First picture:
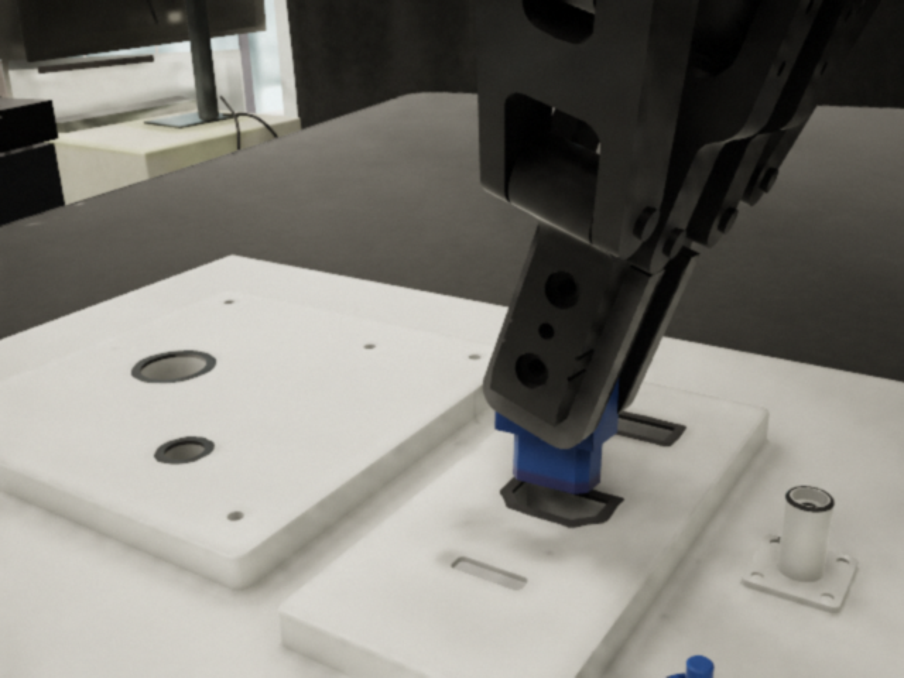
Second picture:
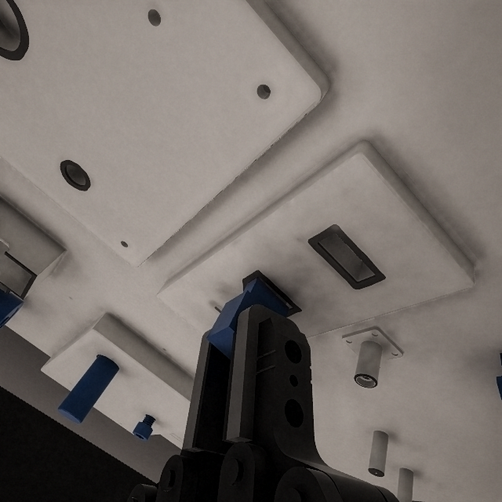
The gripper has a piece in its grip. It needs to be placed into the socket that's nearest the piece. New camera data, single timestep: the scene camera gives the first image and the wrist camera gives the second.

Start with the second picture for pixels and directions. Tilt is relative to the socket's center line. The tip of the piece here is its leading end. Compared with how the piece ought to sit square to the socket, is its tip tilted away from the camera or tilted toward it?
Away from the camera
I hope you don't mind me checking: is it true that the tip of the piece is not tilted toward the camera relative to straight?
Yes
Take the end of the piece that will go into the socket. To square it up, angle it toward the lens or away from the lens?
Toward the lens
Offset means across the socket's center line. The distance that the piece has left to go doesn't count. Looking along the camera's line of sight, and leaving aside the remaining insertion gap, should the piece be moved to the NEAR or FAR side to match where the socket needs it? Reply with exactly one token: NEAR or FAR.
FAR
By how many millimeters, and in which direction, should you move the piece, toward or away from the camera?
3 mm away from the camera
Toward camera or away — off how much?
3 mm toward the camera.
